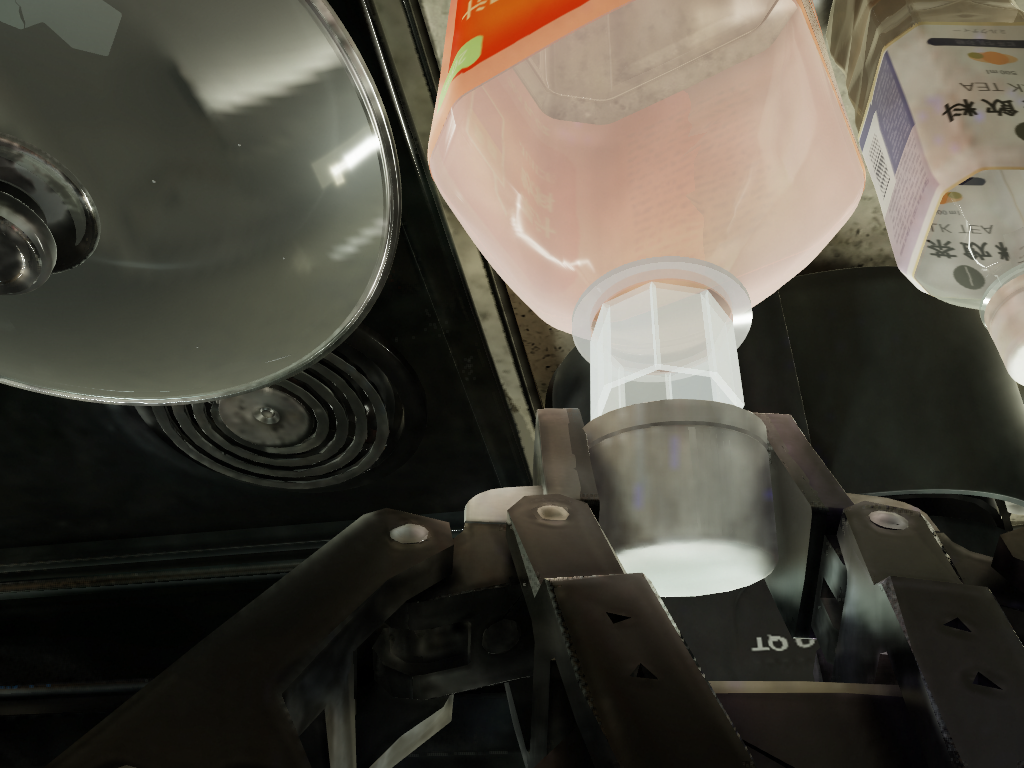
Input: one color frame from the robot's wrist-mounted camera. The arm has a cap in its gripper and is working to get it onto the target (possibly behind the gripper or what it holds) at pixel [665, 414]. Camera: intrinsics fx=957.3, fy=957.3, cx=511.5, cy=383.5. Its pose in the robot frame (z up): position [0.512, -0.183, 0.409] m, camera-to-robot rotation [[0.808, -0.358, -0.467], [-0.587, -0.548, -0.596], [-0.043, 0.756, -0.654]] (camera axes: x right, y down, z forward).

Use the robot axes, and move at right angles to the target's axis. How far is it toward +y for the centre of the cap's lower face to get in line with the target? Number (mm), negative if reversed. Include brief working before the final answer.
Move to the right ≈ -0.3 mm, along [0.90, -0.44, 0.00]
Move further from the camera ≈ 1.9 mm, along [-0.44, -0.90, 0.00]
y: -0.3 × -0.44 + 1.9 × -0.9 = -1.6 mm
So: -1.6

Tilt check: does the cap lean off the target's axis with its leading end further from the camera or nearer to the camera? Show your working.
Leading end at [669, 438]
20 mm back along its center line: [678, 552]
If it were straight, that would be at [677, 540]
The difference has a component of 14.6 px further from the camera
At about 3.35 px/mm, that's 14.6 / 3.35 = 4.4 mm
Its tail end leans asin(4.4 / 20) = 13° that way, so its leading end points nearer to the camera
So: Nearer

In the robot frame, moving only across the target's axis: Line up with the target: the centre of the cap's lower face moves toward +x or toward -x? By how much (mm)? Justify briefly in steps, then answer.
Move to the right ≈ -0.3 mm, along [0.90, -0.44, 0.00]
Move further from the camera ≈ 1.9 mm, along [-0.44, -0.90, 0.00]
x: -0.3 × 0.9 + 1.9 × -0.44 = -1.1 mm
So: 1.1 mm -x

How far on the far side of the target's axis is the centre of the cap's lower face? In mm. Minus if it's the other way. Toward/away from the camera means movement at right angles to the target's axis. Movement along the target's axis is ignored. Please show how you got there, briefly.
Leading end at [669, 438], target at [665, 414]
Gap along the axis ≈ 6.7 mm
Pushed straight on, it lands at [666, 407]
Its miss has a component of 7.1 px nearer to the camera
Scale that way ≈ 3.62 px/mm
Offset = 7.1 / 3.62 = 2.0 mm
So: -2.0

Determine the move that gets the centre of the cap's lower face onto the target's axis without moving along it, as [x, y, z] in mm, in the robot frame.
[-1.1, -1.6, 0.0]

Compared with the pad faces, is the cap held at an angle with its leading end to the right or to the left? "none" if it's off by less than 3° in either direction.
none
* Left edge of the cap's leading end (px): [574, 445]
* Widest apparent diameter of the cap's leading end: 191 px
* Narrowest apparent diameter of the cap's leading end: 79 px
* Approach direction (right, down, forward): [0.04, -0.76, 0.65]
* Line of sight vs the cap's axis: 65°
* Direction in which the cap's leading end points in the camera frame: [0.00, -0.88, 0.48]
